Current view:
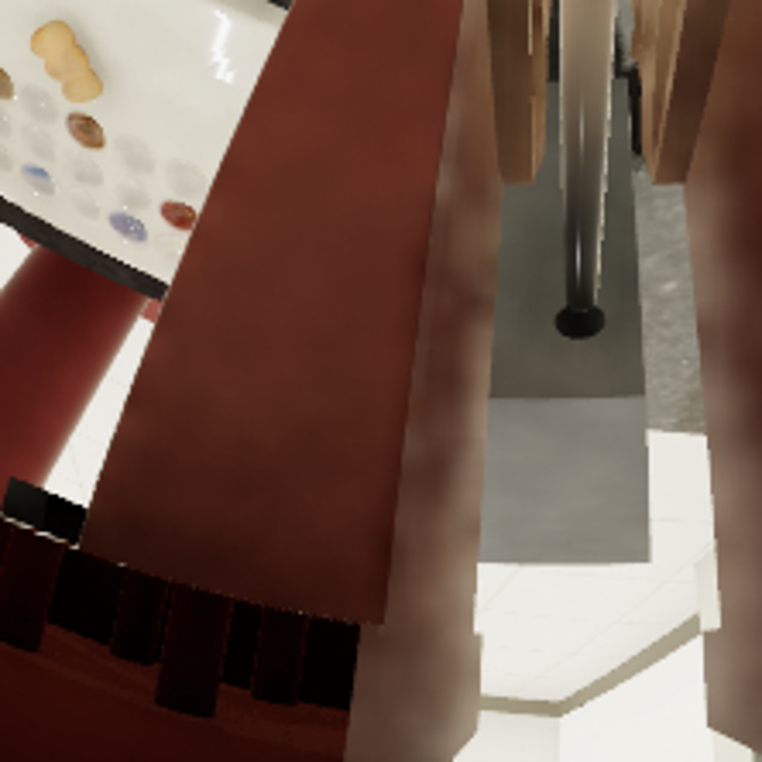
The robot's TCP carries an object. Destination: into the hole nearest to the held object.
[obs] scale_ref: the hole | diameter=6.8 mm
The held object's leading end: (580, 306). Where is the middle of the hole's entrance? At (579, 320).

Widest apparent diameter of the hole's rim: 51 px
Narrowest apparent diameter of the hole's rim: 36 px
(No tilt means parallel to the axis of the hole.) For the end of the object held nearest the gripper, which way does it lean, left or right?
right
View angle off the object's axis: 39°
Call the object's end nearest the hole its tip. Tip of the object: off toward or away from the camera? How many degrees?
Away, 3°
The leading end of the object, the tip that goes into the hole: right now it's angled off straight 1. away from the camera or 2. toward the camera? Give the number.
1
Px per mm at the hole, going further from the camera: 5.3
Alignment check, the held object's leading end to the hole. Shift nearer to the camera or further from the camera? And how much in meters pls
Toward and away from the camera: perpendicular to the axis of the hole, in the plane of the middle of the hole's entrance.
0.0014 m further
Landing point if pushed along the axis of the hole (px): (583, 327)
